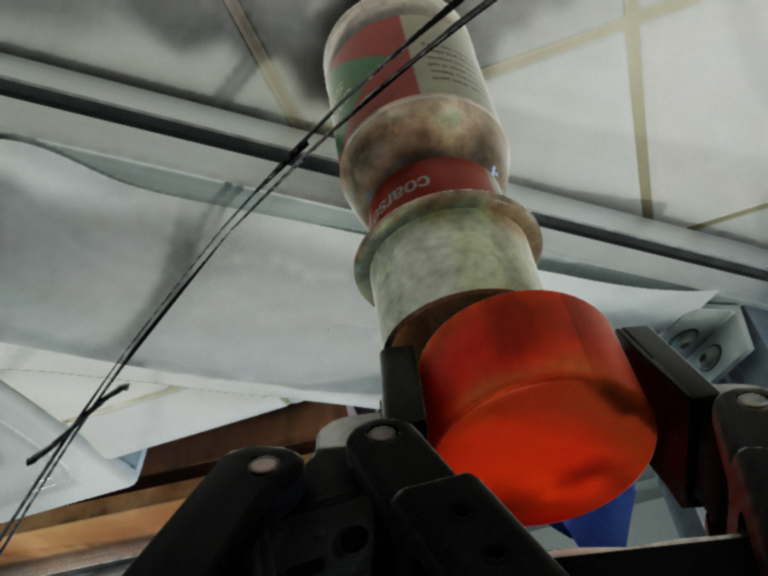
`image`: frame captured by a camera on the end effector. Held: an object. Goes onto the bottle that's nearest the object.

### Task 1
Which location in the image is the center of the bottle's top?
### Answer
(469,344)
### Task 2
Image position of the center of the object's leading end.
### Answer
(516,368)
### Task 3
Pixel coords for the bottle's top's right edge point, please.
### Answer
(556,322)
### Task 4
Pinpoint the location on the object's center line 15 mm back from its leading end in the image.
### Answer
(533,421)
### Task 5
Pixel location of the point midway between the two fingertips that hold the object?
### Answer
(512,373)
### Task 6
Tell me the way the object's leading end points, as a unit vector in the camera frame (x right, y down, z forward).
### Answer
[-0.08, -0.62, 0.78]
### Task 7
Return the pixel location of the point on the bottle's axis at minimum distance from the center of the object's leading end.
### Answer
(476,373)
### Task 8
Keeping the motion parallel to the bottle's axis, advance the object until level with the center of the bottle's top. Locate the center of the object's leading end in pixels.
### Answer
(508,339)
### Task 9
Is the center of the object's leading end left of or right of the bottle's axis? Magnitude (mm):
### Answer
right, 8.3 mm
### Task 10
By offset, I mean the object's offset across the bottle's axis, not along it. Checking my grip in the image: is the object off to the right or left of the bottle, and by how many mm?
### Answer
Right, 8.3 mm
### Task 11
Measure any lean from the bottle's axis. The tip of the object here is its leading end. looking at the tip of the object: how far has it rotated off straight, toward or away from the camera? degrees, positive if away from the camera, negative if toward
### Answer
+12.5°
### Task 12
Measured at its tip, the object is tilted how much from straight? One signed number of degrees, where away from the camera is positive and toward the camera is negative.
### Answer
+12.5°
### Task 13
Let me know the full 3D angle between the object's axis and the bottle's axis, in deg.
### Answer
12.6°
